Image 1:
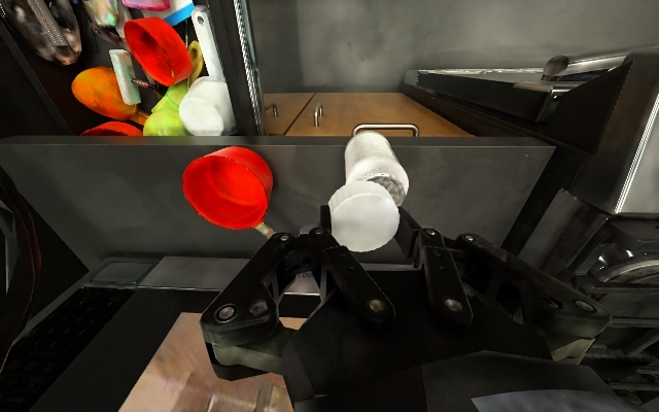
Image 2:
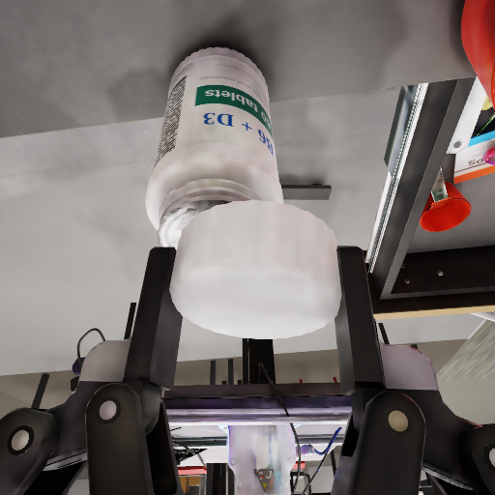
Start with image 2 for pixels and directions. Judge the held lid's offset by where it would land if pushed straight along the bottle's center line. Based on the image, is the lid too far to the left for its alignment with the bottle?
No

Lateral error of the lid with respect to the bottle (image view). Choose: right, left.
Right

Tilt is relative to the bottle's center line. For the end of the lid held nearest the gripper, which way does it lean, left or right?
left

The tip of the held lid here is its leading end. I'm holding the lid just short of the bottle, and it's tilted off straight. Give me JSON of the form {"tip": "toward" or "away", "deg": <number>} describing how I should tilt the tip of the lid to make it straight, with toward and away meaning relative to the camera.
{"tip": "away", "deg": 3}

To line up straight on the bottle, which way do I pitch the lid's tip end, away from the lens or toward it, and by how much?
Away from the lens, 3°

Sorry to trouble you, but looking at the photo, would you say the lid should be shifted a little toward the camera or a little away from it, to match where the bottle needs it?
away

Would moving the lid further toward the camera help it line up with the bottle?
No

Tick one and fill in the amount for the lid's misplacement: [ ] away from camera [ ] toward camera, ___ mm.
Toward camera, 7.3 mm
